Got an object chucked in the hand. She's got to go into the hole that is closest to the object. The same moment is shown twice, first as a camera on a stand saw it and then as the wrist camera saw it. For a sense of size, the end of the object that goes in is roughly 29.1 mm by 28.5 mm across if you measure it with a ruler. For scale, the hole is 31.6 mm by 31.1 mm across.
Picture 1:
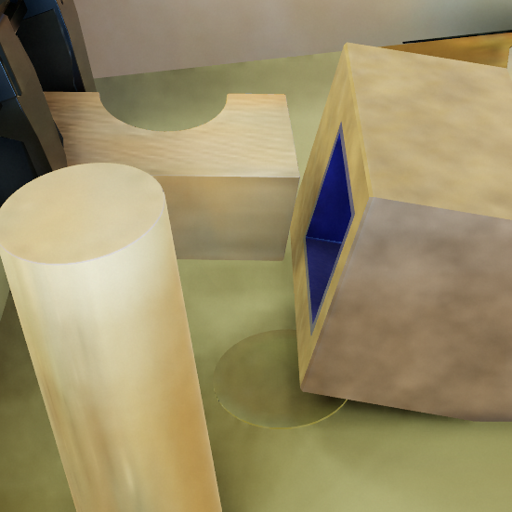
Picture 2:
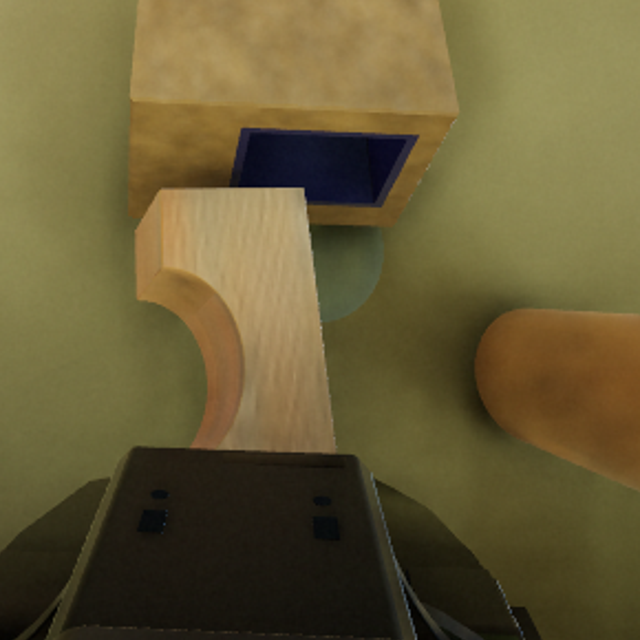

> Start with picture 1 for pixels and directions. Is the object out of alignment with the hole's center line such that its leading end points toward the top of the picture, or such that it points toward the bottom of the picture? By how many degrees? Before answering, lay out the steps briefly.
Leading end at [284, 177]
30 mm back along its center line: [160, 176]
If it were straight, that would be at [162, 157]
The difference has a component of 19.3 px toward the bottom of the picture
At about 4.12 px/mm, that's 19.3 / 4.12 = 4.7 mm
Its back end leans asin(4.7 / 30) = 9° that way, so its leading end points toward the top of the picture
So: Up, 9°

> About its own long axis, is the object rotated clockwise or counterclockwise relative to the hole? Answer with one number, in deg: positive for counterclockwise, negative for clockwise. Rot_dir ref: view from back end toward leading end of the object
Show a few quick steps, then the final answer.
Across its leading end, its midline runs from [277, 218] to [292, 133]
Matched to the hole, that would run from [278, 224] to [291, 127]
So it's rolled about 9° clockwise
So: -9

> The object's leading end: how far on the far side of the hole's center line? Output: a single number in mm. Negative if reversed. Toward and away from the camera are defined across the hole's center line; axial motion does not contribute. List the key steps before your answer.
Picture 1: leading end at [284, 177], hole at [326, 227]
Picture 2: leading end at [216, 209], hole at [316, 170]
Let g be the gap along the axis, d the offset away from picture 1's camera, and s the offset downward in picture 1
s ≈ -9.9 mm
In picture 1 it looks 11.7 mm out along the axis: 0.98 g + 0.21 d = 11.7
In picture 2 it looks -21.2 mm across the axis (right is positive): -0.91 d + 0.41 s = -21.2
Solving: g = 7.9 mm, d = 18.8 mm
So: 18.8

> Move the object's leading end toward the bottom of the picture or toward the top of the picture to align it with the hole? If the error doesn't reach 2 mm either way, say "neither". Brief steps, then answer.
Leading end at [284, 177], hole at [326, 227]
Gap along the axis ≈ 8.1 mm
Pushed straight in, it lands at [317, 183]
Its miss has a component of 42.3 px toward the top of the picture
Scale that way ≈ 4.29 px/mm
Offset = 42.3 / 4.29 = 9.9 mm
So: Down

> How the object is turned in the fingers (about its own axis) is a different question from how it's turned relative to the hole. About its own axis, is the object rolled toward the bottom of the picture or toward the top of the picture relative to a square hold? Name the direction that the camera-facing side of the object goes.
Down
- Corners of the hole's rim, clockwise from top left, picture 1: [339, 132], [351, 215], [312, 325], [305, 237]
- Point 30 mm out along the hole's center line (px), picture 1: [194, 205]
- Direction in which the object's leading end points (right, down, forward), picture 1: [1.00, 0.01, -0.03]
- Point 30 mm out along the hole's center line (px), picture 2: [326, 320]
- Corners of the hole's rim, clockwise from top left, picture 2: [250, 132], [407, 139], [374, 203], [235, 198]
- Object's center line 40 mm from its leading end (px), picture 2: [232, 435]
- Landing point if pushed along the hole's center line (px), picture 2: [216, 172]

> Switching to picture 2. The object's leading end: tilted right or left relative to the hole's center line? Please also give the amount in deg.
Left, 5°

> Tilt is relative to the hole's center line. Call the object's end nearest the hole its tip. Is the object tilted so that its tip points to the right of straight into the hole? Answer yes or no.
no

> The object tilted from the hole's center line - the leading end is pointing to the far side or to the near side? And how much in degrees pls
Near side, 8°
